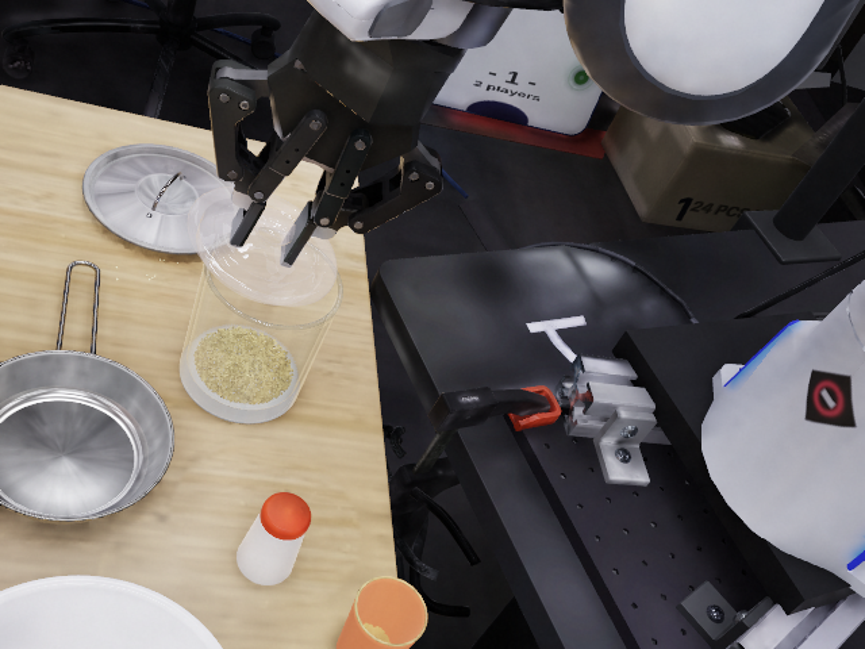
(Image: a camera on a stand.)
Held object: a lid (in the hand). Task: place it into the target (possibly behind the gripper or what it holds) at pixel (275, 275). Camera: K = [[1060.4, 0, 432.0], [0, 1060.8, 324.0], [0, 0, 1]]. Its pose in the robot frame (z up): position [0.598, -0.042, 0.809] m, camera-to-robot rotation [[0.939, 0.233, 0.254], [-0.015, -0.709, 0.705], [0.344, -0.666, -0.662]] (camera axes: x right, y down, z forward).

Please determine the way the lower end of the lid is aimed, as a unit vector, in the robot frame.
[-0.16, -0.02, -0.99]
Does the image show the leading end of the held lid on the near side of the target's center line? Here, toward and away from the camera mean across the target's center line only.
yes
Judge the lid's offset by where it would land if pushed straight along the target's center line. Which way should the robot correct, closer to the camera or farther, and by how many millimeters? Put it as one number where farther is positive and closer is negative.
+10.0 mm
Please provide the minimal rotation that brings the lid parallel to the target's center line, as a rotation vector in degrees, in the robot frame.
[1, -9, 0]
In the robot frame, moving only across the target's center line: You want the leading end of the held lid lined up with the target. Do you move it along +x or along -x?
+x
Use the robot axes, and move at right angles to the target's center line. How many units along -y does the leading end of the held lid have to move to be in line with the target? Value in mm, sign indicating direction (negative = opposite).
-8.2
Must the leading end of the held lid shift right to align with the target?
yes
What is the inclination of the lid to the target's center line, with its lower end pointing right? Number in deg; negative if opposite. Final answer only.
-9
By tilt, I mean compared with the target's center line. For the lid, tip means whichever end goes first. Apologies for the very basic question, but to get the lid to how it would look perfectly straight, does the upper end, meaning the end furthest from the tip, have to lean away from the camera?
No
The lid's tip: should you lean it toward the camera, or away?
away
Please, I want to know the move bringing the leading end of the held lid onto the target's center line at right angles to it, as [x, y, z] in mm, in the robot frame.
[14.9, 8.2, 0.0]
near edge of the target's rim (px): (260, 320)
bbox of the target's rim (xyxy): [209, 229, 338, 324]
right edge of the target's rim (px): (338, 297)
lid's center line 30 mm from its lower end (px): (277, 222)
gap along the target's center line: 17.8 mm
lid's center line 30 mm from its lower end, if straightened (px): (269, 220)
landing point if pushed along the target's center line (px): (250, 278)
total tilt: 9 degrees
